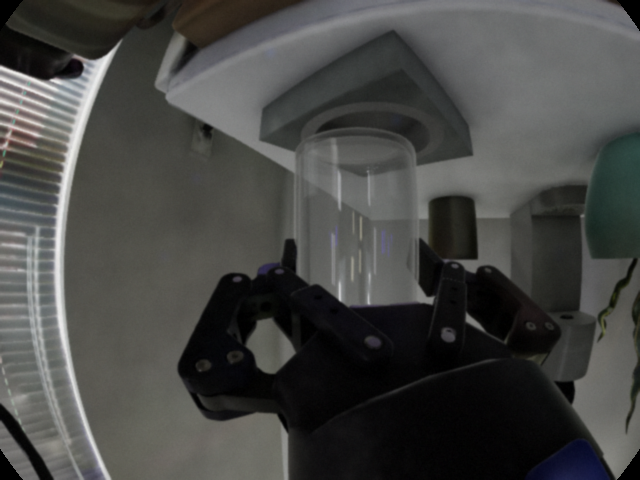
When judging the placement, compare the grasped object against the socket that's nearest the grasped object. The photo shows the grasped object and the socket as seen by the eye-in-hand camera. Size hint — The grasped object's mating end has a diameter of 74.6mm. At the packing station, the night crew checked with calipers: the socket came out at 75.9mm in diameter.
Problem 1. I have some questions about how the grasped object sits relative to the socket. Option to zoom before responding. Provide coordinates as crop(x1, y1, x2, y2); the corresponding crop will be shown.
crop(190, 0, 570, 380)
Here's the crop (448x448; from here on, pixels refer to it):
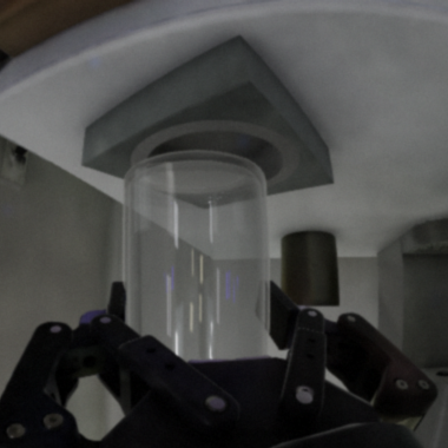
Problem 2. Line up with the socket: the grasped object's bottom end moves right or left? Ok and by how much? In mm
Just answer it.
12 mm right
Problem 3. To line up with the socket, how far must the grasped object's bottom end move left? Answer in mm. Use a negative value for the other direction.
-12
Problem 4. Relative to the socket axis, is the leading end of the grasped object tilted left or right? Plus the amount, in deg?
1 degree left
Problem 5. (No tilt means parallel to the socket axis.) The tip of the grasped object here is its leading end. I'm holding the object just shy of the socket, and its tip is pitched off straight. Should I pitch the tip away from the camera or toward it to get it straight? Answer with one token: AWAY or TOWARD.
AWAY
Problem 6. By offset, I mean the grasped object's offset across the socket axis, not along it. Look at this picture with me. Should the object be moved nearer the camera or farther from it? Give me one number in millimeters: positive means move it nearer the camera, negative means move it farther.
-6 mm
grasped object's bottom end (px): [194, 172]
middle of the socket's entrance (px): [215, 166]
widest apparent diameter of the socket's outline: 137 px
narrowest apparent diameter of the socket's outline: 60 px
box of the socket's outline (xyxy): [146, 130, 283, 190]
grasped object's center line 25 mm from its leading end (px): [195, 218]
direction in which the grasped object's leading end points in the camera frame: [-0.01, -1.00, -0.03]
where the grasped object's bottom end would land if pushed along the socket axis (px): [193, 161]
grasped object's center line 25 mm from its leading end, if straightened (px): [194, 217]
